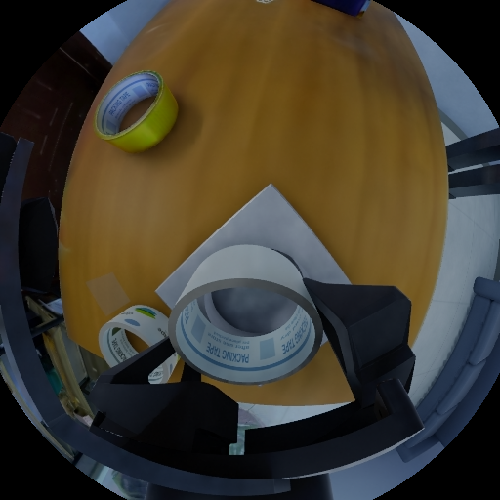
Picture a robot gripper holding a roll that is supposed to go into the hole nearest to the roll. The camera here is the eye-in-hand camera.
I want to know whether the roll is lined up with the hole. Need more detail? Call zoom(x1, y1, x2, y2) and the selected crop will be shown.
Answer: zoom(120, 210, 330, 420)
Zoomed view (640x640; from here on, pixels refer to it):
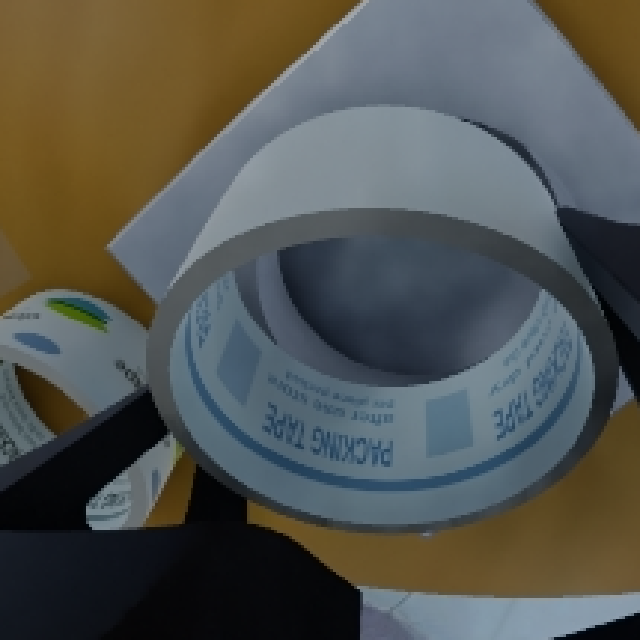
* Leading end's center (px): (387, 276)
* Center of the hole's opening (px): (424, 284)
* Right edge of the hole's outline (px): (588, 273)
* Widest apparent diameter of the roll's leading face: 350 px
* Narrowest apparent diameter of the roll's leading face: 291 px
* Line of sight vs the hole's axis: 22 deg
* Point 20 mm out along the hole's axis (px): (428, 316)
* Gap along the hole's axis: 12.1 mm
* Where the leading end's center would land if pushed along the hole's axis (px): (388, 259)
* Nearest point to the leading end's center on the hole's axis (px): (426, 303)
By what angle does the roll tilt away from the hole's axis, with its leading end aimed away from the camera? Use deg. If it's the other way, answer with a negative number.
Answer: -13
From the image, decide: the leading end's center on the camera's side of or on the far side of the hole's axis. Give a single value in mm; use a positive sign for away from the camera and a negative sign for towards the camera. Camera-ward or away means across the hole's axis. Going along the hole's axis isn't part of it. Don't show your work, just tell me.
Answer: -7.5
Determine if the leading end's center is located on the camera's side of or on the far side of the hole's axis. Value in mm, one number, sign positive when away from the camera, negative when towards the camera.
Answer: -7.5
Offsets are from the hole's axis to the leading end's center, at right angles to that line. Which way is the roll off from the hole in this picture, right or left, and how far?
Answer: Left, 9.2 mm
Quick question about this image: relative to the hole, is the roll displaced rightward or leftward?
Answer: It's displaced leftward.
